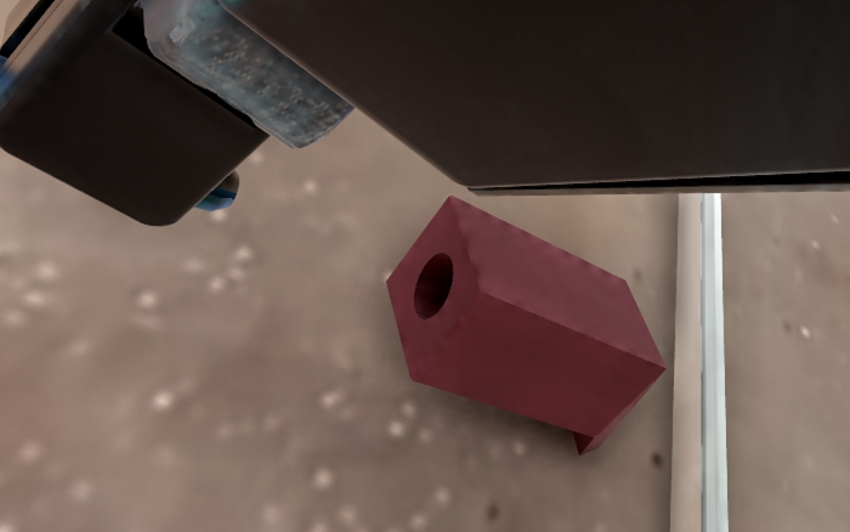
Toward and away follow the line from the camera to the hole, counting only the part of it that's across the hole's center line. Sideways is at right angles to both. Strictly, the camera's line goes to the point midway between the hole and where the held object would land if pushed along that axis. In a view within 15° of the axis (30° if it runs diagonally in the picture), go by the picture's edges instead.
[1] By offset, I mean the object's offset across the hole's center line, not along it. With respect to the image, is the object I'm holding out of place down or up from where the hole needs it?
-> up
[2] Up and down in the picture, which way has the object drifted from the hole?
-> Up
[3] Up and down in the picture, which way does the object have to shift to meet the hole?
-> Down
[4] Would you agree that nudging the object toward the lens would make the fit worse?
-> Yes
